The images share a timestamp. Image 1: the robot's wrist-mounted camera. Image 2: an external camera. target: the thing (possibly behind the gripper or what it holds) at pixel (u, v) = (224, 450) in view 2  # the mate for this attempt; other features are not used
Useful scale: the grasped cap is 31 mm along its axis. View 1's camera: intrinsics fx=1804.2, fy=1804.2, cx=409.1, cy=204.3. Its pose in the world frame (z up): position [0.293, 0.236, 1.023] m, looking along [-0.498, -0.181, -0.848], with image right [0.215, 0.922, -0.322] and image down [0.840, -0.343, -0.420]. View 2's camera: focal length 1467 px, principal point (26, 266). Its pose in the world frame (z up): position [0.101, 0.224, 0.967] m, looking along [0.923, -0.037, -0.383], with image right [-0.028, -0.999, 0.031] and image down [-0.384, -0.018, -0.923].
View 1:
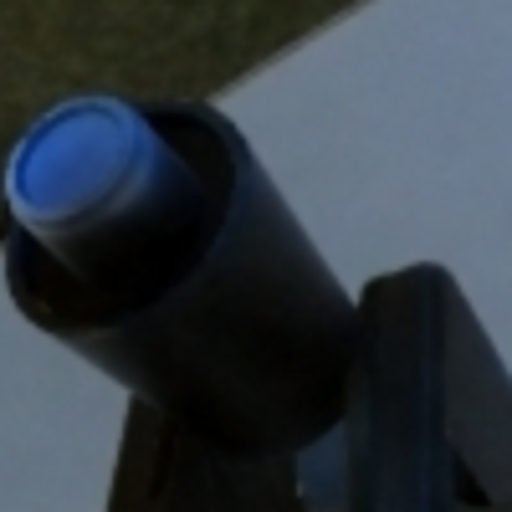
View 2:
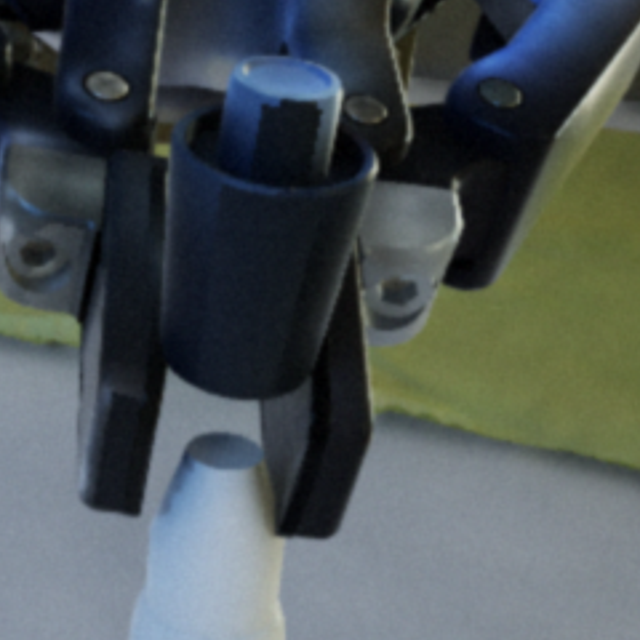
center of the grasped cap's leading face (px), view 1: (280, 372)
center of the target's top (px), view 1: (340, 458)
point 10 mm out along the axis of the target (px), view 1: (294, 419)
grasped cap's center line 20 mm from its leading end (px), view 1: (150, 239)
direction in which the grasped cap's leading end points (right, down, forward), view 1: [0.39, 0.53, 0.76]
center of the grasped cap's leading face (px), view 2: (235, 356)
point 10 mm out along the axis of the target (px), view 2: (233, 365)
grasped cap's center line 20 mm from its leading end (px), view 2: (267, 180)
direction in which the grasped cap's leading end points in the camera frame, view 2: [-0.08, 0.85, 0.51]
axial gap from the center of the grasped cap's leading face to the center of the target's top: 12 mm
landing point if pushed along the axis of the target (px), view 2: (224, 465)
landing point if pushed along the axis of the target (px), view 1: (338, 424)
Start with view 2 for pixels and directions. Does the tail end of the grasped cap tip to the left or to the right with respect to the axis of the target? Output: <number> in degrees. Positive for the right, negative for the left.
4
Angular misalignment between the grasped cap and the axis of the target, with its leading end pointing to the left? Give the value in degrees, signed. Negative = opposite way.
4
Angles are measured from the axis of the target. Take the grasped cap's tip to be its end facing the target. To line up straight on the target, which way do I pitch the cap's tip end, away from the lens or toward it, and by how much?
Toward the lens, 8°
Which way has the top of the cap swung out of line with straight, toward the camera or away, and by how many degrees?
Toward the camera, 8°
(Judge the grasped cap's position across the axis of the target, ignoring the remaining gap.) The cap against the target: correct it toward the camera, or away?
away
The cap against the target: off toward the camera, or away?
toward the camera
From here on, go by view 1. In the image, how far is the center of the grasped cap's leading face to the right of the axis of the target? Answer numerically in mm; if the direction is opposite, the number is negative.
0
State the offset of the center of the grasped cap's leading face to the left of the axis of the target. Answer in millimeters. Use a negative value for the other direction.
0
